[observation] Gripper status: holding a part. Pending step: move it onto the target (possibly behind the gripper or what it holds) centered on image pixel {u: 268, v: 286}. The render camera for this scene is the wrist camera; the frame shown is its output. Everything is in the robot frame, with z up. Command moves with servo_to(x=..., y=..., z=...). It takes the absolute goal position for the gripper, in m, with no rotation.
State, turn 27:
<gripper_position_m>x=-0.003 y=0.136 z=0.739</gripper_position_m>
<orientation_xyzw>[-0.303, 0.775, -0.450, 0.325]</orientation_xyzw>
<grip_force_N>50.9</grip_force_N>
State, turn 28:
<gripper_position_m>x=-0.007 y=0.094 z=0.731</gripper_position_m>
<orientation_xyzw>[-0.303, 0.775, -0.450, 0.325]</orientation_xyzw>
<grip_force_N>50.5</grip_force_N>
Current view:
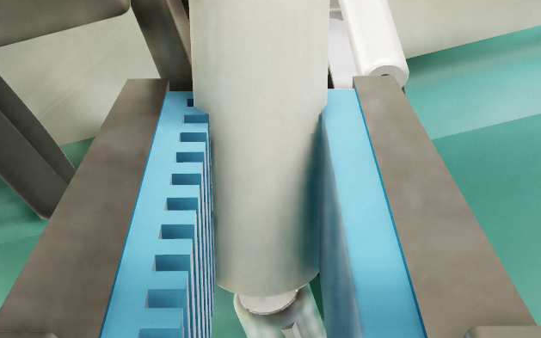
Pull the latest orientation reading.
[-0.303, 0.775, -0.450, 0.325]
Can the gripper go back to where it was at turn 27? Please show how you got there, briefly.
Now at x=-0.007 y=0.094 z=0.731
Move by x=0.004 y=0.042 z=0.008
x: -0.007 + 0.004 = -0.003
y: 0.094 + 0.042 = 0.136
z: 0.731 + 0.008 = 0.739
Final answer: servo_to(x=-0.003, y=0.136, z=0.739)
